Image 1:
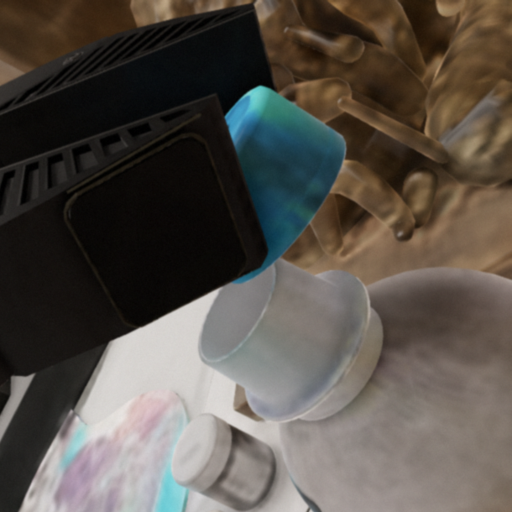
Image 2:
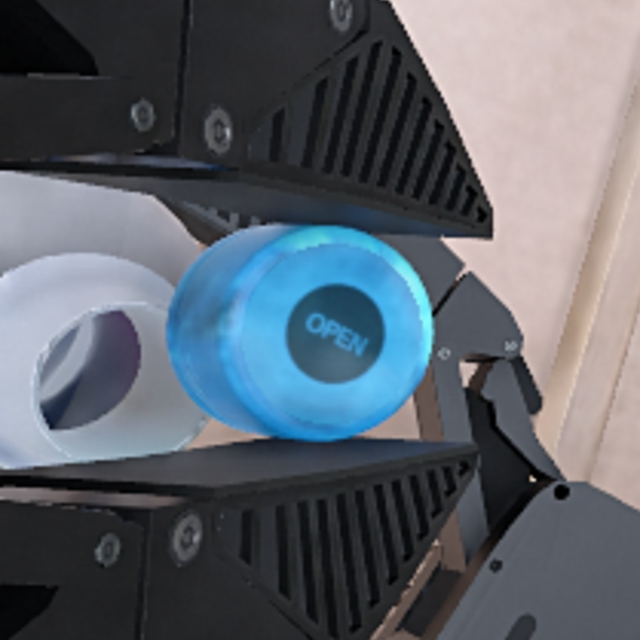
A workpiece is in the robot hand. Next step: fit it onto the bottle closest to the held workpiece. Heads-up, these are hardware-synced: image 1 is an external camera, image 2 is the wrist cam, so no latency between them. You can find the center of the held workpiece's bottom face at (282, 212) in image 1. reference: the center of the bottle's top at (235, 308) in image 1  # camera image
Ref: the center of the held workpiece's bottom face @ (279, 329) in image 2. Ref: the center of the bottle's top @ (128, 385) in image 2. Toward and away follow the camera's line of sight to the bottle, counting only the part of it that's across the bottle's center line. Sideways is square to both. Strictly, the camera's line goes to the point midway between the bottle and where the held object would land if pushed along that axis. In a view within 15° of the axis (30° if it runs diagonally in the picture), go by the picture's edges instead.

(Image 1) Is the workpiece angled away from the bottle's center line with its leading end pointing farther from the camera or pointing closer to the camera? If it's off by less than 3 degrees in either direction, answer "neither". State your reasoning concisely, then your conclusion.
If it were straight, the workpiece would be seen about 67° from end-on
It's seen about 73° from end-on
Its tail end leans 73 - 67 = 6° farther from the camera, so its leading end points closer to the camera
So: Closer
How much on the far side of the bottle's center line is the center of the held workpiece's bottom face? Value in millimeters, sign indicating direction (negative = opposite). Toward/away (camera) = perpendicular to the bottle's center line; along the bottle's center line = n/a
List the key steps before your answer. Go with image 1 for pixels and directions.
Image 1: leading end at (282, 212), bottle at (235, 308)
Image 2: leading end at (279, 329), bottle at (128, 385)
Let g be the gap along the axis, d the offset away from image 1's camera, and s the offset downward in image 1
s ≈ -19.5 mm
In image 1 it looks 1.7 mm out along the axis: 0.91 g + 0.4 d + 0.04 s = 1.7
In image 2 it looks 13.5 mm out along the axis: 0.4 g - 0.79 d - 0.46 s = 13.5
Solving: g = 4.3 mm, d = -3.6 mm
So: -3.6
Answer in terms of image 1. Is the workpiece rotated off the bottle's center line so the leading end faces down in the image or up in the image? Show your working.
Leading end at (282, 212)
10 mm back along its center line: (236, 182)
If it were straight, that would be at (237, 184)
The difference has a component of 2.6 px up in the image
At about 5.93 px/mm, that's 2.6 / 5.93 = 0.4 mm
Its tail end leans asin(0.4 / 10) = 2° that way, so its leading end points down in the image
So: Down
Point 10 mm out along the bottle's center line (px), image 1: (193, 284)
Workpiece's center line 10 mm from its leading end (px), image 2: (312, 332)
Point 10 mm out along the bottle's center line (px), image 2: (159, 397)
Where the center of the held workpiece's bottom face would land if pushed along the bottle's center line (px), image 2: (265, 325)
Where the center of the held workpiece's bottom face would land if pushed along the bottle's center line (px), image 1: (300, 223)
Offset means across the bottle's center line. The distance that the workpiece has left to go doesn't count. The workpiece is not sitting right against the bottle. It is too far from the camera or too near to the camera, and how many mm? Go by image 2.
Too far from the camera, by 14.1 mm.
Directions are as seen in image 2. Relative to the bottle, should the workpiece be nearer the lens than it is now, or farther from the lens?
Nearer
